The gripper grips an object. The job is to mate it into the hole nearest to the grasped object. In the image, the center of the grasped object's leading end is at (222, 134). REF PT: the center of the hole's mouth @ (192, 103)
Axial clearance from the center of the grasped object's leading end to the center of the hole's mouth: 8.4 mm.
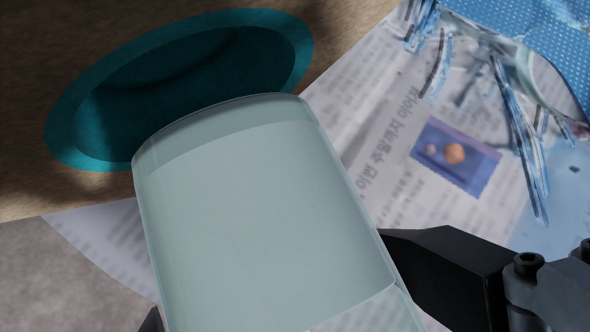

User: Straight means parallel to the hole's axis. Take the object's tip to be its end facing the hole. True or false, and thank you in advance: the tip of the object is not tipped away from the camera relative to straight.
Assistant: True

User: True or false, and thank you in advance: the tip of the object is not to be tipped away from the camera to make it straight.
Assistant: False
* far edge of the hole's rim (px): (211, 139)

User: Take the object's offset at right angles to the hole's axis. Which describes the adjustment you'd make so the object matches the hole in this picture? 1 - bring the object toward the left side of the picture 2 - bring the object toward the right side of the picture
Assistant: 1

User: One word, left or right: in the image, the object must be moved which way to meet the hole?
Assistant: left
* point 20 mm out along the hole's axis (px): (222, 166)
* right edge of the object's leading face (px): (306, 103)
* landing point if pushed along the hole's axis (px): (210, 109)

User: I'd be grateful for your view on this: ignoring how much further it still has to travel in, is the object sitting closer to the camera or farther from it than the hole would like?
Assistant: farther

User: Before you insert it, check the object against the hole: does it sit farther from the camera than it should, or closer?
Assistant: Farther
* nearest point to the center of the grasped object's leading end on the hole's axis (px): (204, 129)

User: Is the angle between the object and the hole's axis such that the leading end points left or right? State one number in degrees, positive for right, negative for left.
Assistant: 5
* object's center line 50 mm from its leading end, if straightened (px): (299, 293)
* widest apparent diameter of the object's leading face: 187 px
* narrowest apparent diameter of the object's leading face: 56 px
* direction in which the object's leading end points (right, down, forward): [-0.36, -0.91, 0.18]
